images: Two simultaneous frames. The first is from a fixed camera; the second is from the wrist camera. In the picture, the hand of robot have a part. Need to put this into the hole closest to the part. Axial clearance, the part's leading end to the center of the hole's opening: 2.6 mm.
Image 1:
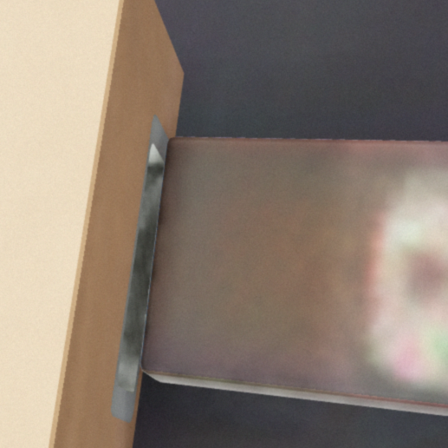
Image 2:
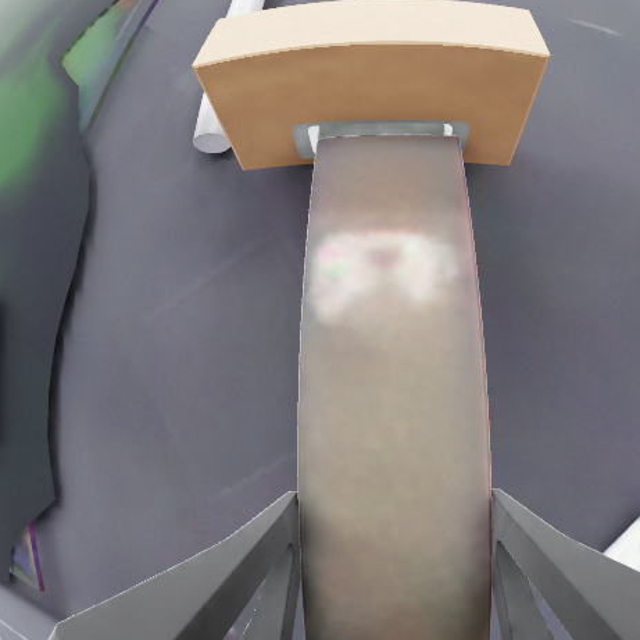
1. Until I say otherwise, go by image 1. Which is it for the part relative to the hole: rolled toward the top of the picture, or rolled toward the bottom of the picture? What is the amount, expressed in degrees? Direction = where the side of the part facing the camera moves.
0 deg

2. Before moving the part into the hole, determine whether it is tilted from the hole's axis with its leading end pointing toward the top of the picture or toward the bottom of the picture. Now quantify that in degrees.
down, 1 deg

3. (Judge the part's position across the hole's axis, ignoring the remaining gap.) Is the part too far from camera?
Yes

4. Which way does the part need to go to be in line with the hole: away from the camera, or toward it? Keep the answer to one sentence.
It needs to go toward the camera.

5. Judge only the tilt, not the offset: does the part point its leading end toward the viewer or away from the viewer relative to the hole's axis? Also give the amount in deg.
away, 1 deg
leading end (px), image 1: [158, 257]
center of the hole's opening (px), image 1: [142, 268]
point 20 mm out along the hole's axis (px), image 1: [237, 277]
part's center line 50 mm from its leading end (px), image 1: [409, 275]
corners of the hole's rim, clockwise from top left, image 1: [151, 140], [165, 165], [133, 394], [116, 385]
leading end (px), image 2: [388, 146]
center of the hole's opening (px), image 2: [380, 138]
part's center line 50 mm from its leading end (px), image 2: [389, 261]
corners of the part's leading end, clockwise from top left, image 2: [317, 135], [459, 133], [454, 160], [323, 161]
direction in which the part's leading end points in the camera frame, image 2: [-0.02, -0.97, 0.23]
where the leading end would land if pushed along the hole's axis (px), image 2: [388, 141]
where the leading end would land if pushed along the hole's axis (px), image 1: [146, 256]
